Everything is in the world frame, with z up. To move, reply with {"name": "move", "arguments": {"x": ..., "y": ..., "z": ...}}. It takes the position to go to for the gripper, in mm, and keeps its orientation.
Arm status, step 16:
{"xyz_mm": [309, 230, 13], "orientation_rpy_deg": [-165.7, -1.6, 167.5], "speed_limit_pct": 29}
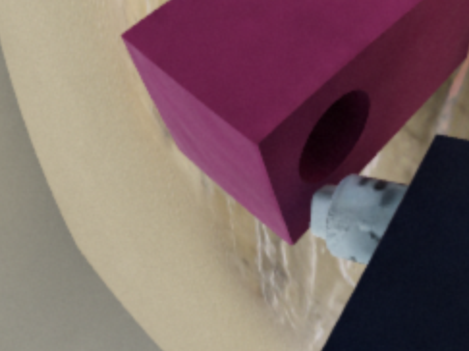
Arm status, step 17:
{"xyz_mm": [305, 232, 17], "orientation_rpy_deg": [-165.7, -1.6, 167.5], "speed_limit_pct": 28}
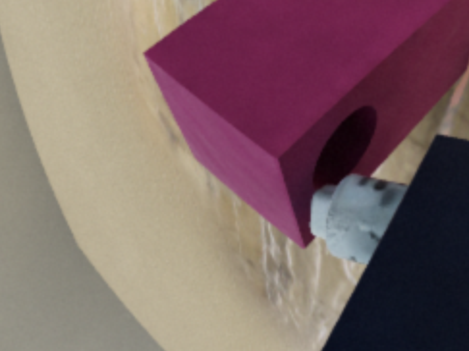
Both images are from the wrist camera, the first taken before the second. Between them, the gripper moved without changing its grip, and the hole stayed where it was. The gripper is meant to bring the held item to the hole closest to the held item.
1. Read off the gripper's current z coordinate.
17 mm
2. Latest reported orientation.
[-165.7, -1.6, 167.5]
